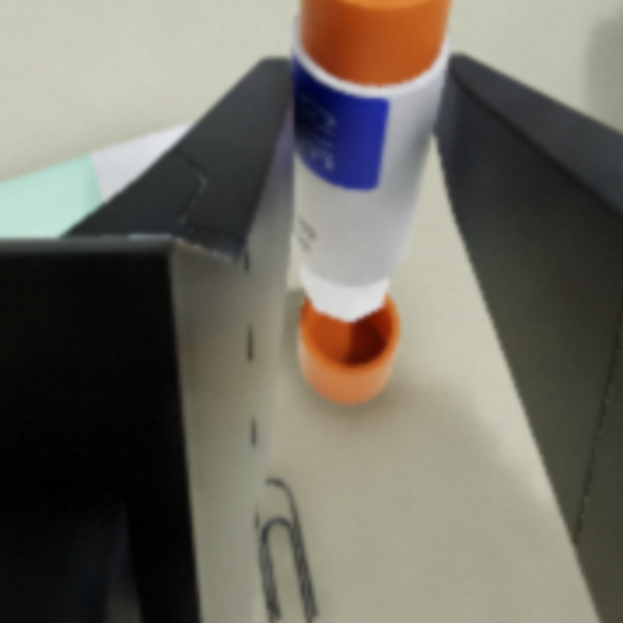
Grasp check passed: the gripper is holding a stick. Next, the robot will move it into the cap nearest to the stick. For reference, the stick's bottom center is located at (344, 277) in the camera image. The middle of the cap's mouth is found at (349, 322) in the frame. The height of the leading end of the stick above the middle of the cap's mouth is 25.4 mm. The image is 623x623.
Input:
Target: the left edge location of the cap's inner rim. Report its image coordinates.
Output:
(306, 315)

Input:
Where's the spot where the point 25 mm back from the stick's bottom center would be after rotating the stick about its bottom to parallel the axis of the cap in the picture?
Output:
(350, 208)

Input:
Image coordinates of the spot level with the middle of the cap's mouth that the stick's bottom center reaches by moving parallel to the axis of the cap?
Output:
(340, 332)

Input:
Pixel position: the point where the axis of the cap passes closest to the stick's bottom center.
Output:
(354, 266)

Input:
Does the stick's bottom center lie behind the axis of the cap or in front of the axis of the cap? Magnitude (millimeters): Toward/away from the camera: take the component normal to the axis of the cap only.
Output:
2 mm in front

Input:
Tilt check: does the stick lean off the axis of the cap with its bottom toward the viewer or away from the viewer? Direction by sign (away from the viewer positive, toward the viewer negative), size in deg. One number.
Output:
-2
